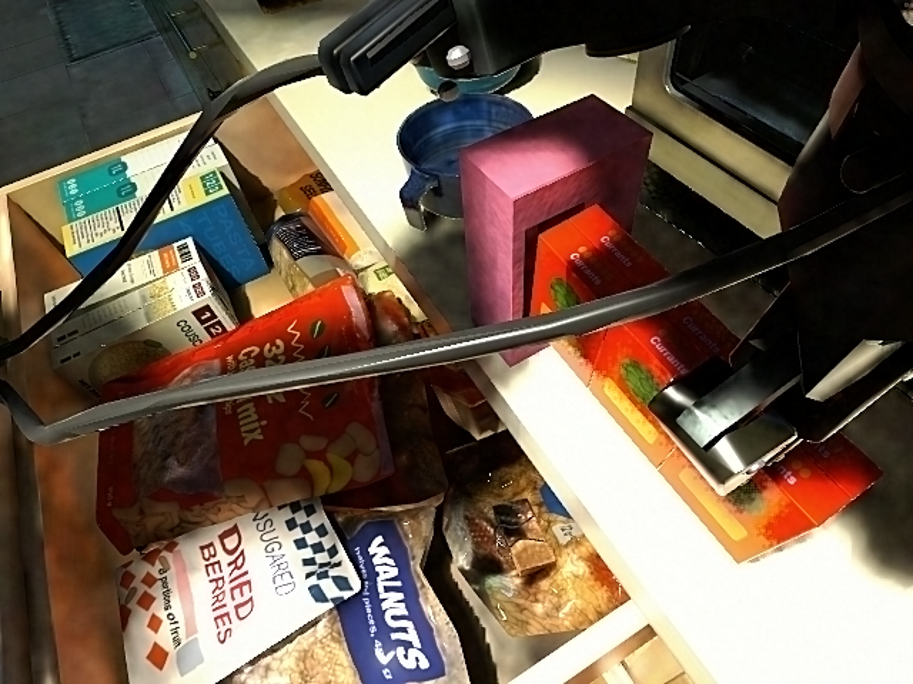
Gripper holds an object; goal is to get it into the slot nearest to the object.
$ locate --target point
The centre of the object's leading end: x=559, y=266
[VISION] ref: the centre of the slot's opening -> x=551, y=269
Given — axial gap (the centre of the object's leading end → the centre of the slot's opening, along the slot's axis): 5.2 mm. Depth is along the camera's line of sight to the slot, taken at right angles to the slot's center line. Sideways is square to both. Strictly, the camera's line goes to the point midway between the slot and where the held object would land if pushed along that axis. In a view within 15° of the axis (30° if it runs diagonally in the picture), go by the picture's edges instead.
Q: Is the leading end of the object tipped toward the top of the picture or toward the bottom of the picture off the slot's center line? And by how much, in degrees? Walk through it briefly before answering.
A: Leading end at x=559, y=266
50 mm back along its center line: x=621, y=332
If it were straight, that would be at x=622, y=326
The difference has a component of 4.9 px toward the bottom of the picture
At about 2.08 px/mm, that's 4.9 / 2.08 = 2.4 mm
Its back end leans asin(2.4 / 50) = 3° that way, so its leading end points toward the top of the picture
=> 3° up
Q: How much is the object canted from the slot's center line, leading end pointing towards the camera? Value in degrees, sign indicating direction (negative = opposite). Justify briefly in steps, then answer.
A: If it were straight, the object would be seen about 58° from end-on
It's seen about 64° from end-on
Its back end leans 64 - 58 = 6° further from the camera, so its leading end points nearer to the camera
=> +6
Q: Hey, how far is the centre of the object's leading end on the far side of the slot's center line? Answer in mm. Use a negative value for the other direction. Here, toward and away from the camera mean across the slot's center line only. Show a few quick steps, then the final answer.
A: Leading end at x=559, y=266, slot at x=551, y=269
Gap along the axis ≈ 5.2 mm
Pushed straight in, it lands at x=553, y=260
Its miss has a component of 4.3 px nearer to the camera
Scale that way ≈ 0.99 px/mm
Offset = 4.3 / 0.99 = 4.3 mm
=> -4.3
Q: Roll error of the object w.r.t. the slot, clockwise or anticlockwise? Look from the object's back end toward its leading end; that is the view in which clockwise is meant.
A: anticlockwise
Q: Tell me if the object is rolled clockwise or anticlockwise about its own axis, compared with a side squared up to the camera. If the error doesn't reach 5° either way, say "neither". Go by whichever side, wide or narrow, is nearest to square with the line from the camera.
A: clockwise
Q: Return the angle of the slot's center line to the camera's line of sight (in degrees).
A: 58
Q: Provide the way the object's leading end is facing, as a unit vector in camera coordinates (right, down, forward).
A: [-0.54, -0.72, 0.45]
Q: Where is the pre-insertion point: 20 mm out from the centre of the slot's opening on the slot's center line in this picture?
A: x=573, y=291
